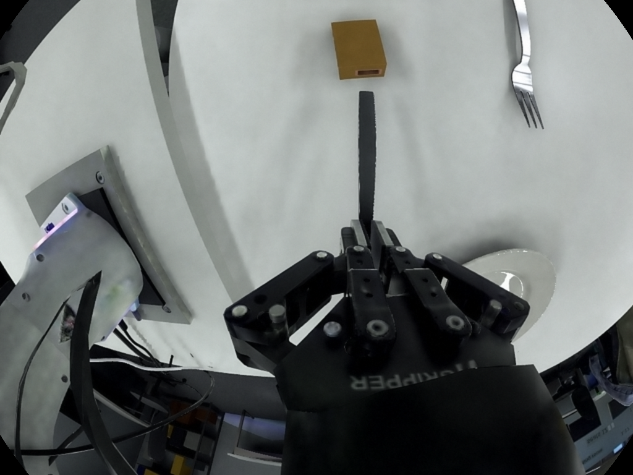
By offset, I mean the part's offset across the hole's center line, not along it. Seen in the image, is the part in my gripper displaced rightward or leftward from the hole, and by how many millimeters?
Leftward, 3.8 mm
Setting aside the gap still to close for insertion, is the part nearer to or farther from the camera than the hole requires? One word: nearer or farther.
farther
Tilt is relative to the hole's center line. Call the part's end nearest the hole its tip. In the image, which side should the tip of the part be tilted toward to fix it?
Left
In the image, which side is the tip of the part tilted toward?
Right
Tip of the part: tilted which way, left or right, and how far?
6.6° to the right
